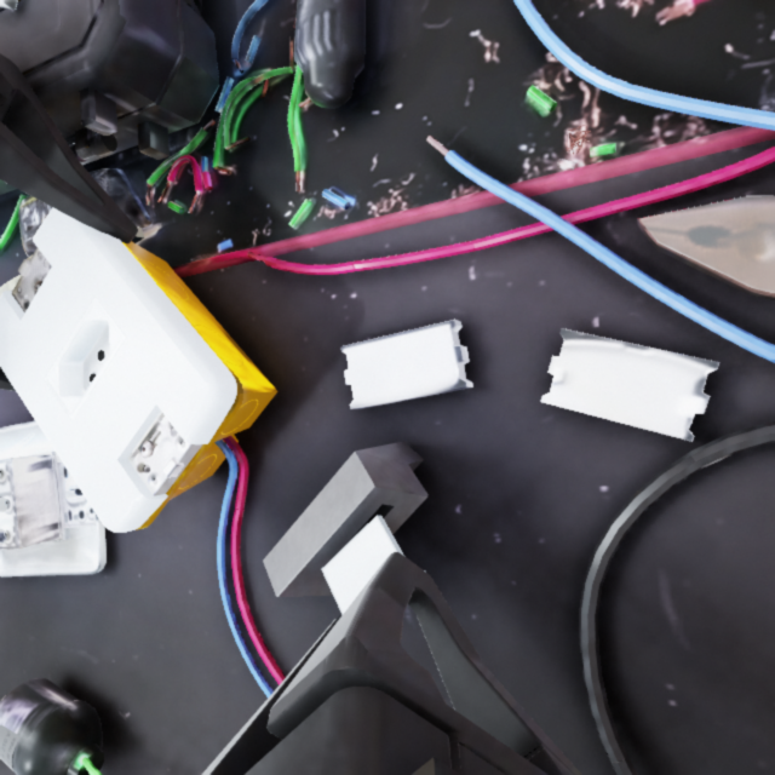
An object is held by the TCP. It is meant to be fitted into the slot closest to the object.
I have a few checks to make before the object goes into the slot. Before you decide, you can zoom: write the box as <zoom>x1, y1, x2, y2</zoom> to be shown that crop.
<zoom>230, 400, 420, 590</zoom>
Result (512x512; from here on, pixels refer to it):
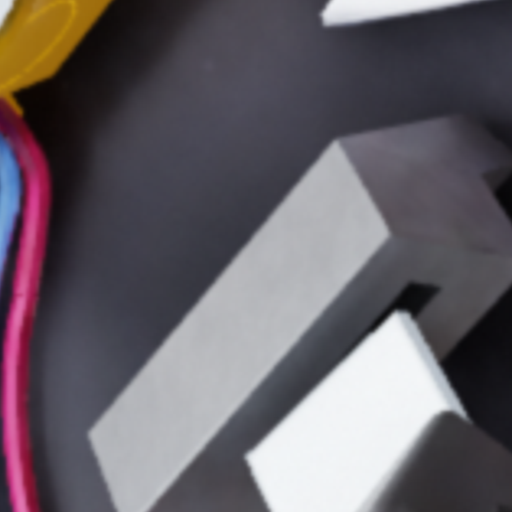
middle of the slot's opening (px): (350, 369)
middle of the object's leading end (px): (325, 386)
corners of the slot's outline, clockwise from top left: (410, 281), (443, 286), (294, 451), (259, 449)
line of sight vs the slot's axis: 61 degrees
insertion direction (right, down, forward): [-0.44, -0.63, 0.64]
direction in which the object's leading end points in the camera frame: [-0.46, -0.68, 0.57]
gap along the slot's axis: 3.9 mm
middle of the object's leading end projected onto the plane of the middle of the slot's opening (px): (312, 359)
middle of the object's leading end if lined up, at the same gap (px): (363, 395)

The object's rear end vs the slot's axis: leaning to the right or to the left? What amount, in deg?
0 degrees

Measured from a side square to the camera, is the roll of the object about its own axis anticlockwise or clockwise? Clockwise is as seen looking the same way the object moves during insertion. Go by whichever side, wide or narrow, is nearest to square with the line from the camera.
anticlockwise

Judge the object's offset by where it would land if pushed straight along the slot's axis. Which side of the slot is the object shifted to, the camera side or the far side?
The camera side, 6.6 mm.

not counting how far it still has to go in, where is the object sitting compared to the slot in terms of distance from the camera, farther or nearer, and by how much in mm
nearer, 6.6 mm

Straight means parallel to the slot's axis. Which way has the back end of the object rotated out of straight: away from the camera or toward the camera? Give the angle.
Away from the camera, 5°

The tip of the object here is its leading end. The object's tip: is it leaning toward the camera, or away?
toward
